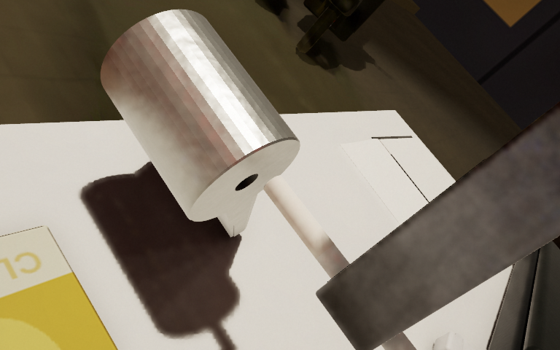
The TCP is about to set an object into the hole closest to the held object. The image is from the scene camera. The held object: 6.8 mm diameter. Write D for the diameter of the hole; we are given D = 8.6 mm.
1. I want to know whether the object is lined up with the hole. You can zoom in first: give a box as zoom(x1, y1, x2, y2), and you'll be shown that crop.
zoom(200, 100, 370, 270)
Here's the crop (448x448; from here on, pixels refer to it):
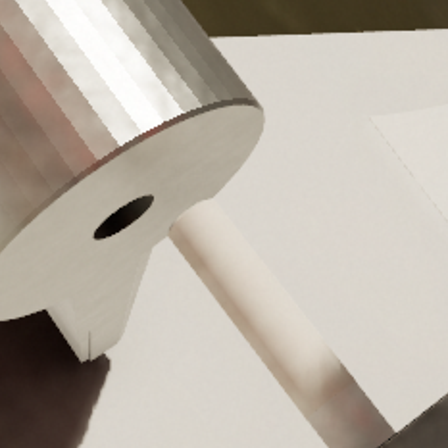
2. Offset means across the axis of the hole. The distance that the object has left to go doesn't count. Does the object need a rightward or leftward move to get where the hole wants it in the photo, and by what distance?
Leftward, 6.3 mm
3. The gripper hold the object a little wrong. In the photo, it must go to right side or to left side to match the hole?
Left side
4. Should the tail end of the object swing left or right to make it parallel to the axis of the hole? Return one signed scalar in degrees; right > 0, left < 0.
-2
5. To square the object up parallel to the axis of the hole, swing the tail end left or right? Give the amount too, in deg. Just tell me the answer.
Left, 2 deg
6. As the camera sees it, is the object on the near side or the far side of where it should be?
the near side
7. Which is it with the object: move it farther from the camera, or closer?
Move it farther from the camera, 4.3 mm.
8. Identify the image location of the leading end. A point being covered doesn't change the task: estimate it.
[189, 216]
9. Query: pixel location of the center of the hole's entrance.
[123, 217]
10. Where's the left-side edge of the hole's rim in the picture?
[93, 238]
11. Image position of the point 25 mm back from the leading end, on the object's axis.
[324, 392]
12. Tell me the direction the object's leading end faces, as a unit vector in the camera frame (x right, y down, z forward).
[-0.59, -0.76, 0.27]
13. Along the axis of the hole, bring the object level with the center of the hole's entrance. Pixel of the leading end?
[162, 178]
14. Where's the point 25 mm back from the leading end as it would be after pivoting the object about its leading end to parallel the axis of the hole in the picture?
[320, 396]
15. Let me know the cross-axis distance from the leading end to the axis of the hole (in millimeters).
7.6 mm
